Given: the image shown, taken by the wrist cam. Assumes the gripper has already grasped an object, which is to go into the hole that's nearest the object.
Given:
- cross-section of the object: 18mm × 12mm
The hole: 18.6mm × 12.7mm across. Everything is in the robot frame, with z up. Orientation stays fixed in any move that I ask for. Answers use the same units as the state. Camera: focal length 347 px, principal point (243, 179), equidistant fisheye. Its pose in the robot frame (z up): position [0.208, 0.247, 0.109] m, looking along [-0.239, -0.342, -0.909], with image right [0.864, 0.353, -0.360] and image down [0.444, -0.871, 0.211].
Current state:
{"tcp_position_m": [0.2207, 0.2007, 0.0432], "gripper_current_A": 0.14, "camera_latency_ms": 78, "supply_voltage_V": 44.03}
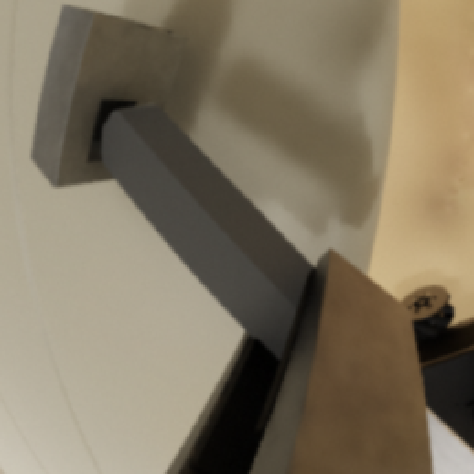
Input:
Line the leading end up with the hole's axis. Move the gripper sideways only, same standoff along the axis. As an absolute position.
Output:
[0.2209, 0.1969, 0.0424]
